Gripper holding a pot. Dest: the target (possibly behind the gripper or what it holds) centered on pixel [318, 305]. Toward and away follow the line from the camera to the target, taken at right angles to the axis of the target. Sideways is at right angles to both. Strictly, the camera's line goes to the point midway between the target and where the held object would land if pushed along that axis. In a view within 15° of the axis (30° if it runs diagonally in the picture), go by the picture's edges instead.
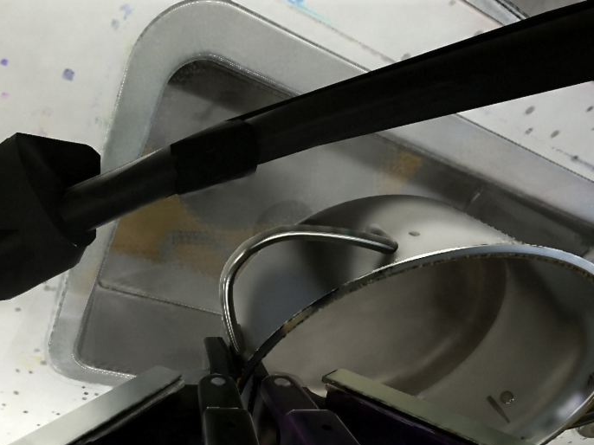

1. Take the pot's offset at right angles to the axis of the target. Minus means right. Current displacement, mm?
-8 mm

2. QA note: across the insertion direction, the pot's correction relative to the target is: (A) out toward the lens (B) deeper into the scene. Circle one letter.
B

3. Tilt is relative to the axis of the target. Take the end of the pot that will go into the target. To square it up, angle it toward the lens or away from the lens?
Toward the lens
